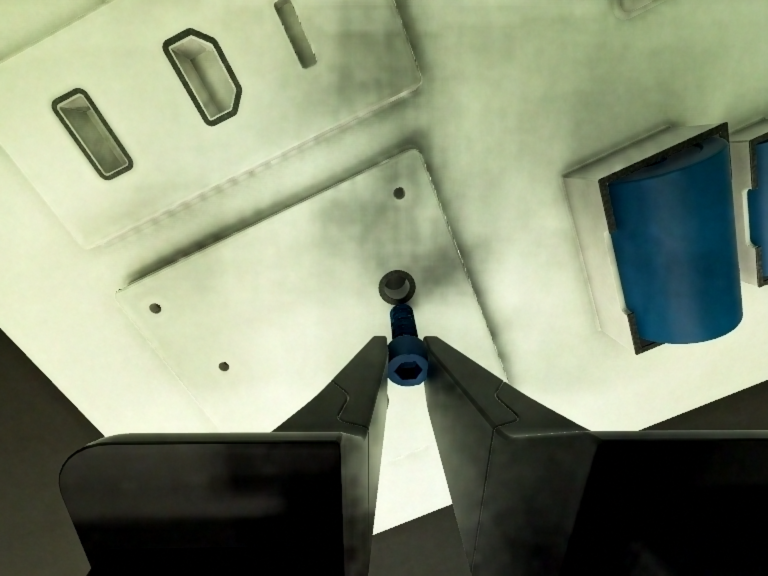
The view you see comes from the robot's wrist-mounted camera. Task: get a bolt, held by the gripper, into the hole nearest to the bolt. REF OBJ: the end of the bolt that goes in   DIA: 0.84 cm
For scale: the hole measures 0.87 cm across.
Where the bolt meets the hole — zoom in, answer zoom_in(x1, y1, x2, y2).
zoom_in(320, 250, 460, 390)
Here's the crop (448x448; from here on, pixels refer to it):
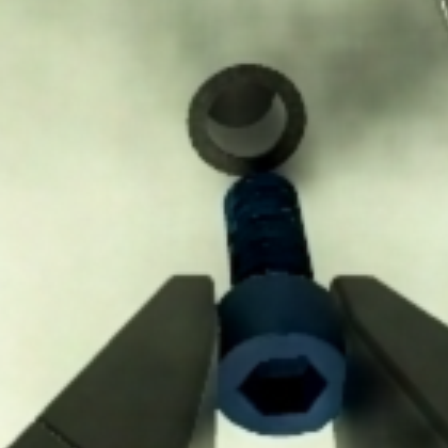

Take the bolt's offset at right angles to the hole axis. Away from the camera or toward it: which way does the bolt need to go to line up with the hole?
toward

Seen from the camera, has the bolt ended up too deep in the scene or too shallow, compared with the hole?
Too deep

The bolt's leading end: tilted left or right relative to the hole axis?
right

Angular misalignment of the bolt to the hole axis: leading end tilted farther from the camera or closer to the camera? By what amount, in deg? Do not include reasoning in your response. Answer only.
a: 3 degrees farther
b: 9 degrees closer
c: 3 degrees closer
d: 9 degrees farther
b

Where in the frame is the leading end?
(260, 201)

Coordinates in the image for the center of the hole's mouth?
(246, 121)

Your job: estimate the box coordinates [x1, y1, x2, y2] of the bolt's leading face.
[222, 169, 298, 231]

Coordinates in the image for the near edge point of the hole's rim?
(235, 84)

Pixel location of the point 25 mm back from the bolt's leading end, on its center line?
(277, 355)

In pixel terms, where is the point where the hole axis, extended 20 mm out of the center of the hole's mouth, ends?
(270, 195)

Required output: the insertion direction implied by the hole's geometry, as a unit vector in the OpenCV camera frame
[-0.08, -0.34, 0.94]

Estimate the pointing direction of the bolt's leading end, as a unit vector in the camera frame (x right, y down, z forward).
[-0.02, -0.50, 0.87]

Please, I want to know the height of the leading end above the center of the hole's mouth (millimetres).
2.1 mm

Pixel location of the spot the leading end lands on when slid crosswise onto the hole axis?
(249, 128)

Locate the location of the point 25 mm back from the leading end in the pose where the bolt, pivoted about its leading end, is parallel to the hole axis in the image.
(294, 315)

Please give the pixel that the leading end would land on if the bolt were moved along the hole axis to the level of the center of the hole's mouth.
(258, 193)
